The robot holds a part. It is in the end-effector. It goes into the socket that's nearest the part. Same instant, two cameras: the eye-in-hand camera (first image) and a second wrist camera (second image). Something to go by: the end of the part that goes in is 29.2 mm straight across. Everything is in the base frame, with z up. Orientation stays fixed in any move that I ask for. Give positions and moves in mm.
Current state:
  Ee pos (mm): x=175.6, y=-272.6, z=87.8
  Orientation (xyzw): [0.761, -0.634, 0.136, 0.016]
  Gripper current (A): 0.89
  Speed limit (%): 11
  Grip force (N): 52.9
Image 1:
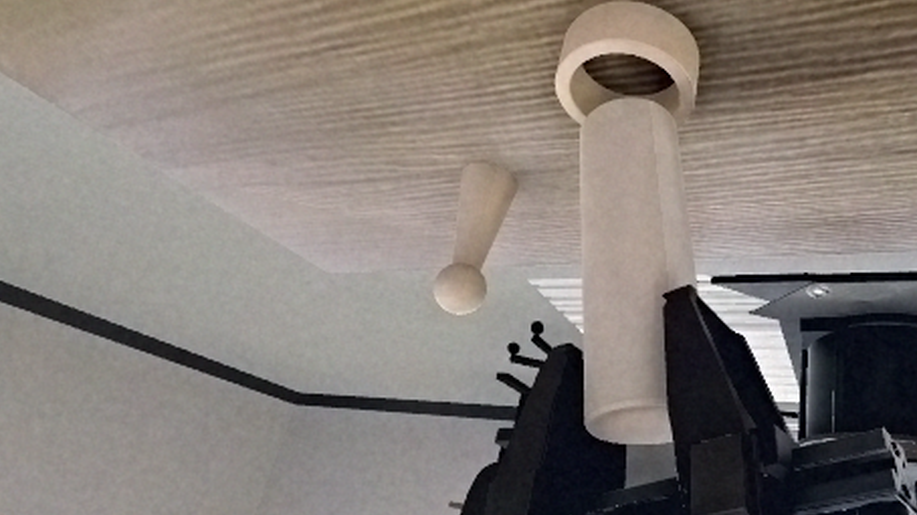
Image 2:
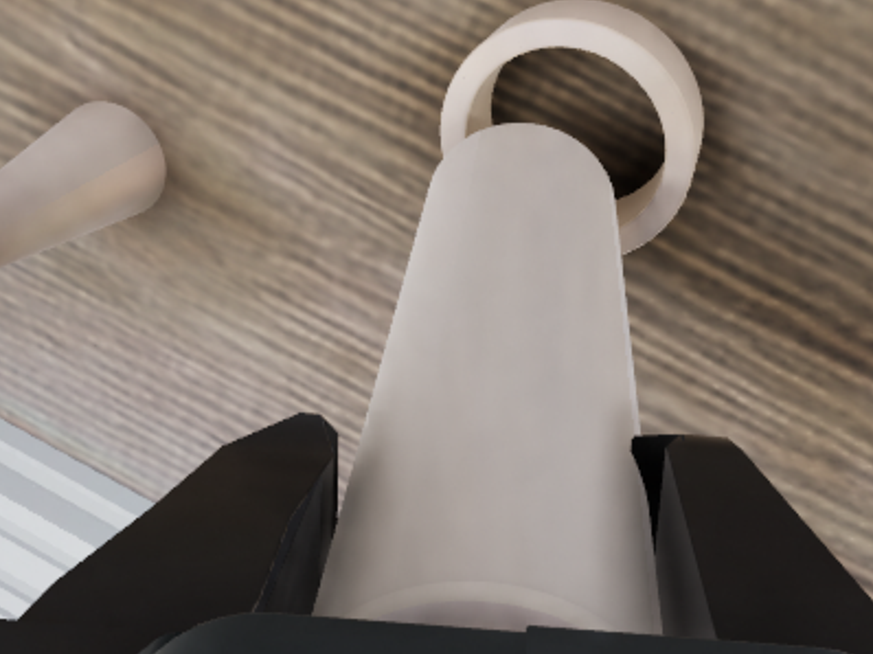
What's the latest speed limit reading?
11%

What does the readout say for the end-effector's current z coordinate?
87.8

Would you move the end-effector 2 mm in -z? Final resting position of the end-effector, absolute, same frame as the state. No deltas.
x=175.6, y=-272.6, z=85.8
